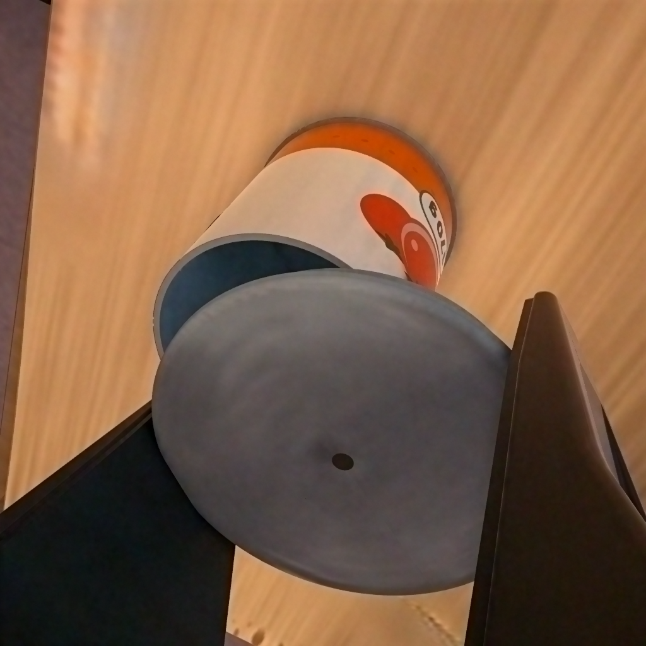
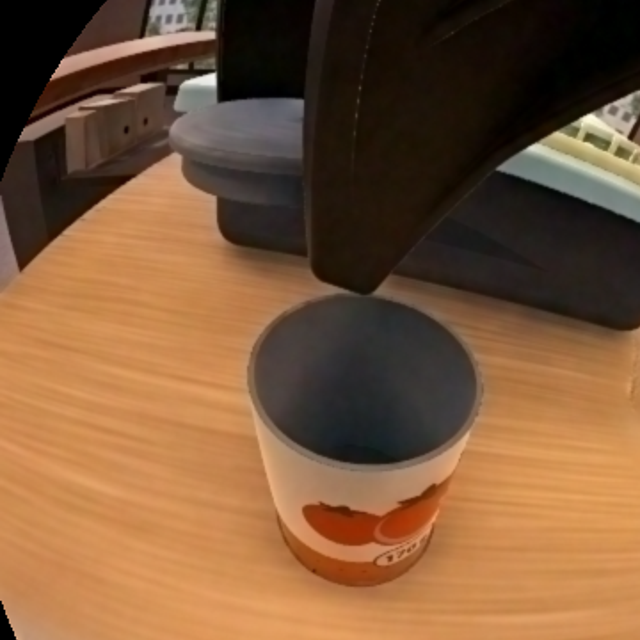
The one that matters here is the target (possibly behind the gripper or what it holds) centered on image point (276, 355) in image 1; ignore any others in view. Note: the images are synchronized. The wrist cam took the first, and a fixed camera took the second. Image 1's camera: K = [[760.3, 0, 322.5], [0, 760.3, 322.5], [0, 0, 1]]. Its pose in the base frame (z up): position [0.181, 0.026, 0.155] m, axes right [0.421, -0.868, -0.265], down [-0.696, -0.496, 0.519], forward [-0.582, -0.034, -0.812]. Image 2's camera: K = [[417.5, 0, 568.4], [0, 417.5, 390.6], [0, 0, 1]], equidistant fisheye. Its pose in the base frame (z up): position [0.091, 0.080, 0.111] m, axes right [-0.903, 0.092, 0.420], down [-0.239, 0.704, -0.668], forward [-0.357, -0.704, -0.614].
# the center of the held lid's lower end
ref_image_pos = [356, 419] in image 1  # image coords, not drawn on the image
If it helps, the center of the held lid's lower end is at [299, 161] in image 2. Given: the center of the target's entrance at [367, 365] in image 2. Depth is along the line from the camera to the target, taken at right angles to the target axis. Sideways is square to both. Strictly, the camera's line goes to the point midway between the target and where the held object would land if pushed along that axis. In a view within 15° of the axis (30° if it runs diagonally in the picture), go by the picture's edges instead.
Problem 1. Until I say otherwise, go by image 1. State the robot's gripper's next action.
Shift the held lid 14 mm left and 20 mm away from the camera. Then slide it straight in.
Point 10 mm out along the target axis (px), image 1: [255, 390]
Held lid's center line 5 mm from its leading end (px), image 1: [347, 447]
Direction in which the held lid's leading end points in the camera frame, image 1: [0.24, -0.54, 0.81]
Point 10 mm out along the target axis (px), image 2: [374, 321]
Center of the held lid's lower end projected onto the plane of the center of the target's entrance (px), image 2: [287, 300]
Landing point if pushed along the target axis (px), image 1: [401, 298]
